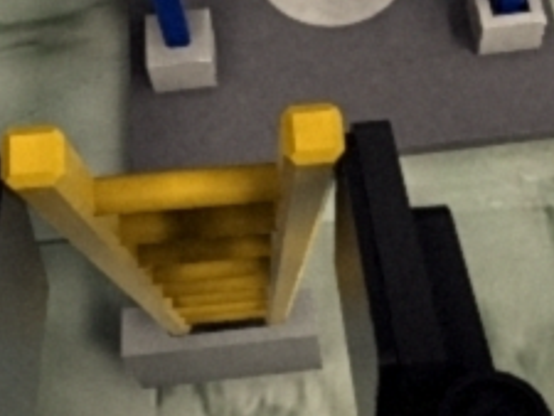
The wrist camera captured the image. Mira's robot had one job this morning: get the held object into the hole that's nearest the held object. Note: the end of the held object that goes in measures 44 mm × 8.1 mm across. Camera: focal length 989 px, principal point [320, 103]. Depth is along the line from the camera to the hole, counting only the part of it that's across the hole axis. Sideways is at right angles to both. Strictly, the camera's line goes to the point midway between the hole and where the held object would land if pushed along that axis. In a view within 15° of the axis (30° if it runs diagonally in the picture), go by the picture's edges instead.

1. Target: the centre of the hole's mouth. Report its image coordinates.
[226, 318]

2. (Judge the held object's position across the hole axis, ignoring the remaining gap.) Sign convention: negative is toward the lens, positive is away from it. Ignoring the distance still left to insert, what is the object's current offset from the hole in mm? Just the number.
-2.2

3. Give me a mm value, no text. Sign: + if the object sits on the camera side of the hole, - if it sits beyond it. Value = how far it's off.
2.2

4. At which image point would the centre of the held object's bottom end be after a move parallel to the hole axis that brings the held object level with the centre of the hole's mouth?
[229, 323]

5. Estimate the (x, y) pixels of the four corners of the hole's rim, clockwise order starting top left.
[166, 313], [284, 299], [286, 324], [167, 337]

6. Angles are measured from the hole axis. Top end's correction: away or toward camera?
away

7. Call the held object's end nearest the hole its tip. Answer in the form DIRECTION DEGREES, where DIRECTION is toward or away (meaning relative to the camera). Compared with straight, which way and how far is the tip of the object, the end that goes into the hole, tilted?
away 16

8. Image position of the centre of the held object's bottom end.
[227, 319]

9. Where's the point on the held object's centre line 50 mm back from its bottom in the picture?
[223, 306]

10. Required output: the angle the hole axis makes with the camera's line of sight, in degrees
21°

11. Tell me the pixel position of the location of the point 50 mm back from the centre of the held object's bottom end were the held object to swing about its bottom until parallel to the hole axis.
[210, 268]

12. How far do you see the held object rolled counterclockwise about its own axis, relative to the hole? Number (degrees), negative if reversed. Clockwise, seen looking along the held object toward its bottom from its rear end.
0

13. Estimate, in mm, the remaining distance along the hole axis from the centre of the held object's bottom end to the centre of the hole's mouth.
Can't tell exactly at this size: probably 0 to 23 mm. A closer look would help.

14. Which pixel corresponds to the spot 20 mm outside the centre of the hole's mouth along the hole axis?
[219, 299]

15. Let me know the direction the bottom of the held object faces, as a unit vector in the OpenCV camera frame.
[-0.06, 0.30, 0.95]

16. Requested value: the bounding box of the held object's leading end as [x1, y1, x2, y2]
[168, 303, 286, 336]
